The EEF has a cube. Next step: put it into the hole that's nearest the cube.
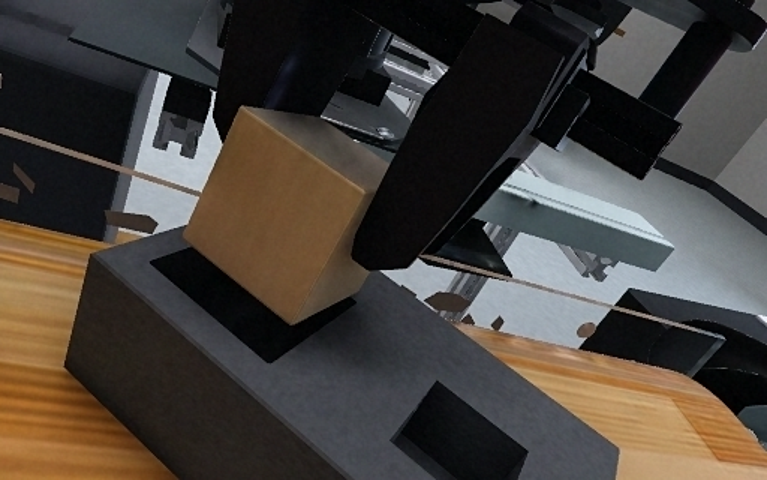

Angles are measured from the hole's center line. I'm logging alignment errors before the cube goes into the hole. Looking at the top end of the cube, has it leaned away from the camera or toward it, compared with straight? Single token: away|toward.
away
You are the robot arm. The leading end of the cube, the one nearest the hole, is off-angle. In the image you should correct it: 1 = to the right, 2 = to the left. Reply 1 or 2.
1
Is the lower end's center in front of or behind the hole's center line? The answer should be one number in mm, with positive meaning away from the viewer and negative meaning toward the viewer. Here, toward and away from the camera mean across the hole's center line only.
2.7
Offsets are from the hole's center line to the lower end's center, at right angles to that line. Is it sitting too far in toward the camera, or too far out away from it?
Too far out away from it
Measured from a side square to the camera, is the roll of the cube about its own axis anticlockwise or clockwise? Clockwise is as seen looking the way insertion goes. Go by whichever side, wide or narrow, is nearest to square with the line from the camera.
Clockwise
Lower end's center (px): [276, 267]
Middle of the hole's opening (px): [261, 283]
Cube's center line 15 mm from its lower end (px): [306, 209]
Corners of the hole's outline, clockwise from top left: [147, 261], [255, 224], [357, 302], [269, 365]
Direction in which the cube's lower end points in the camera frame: [-0.48, 0.82, 0.32]
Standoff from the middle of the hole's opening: 3.4 mm
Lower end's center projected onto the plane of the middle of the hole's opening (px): [271, 279]
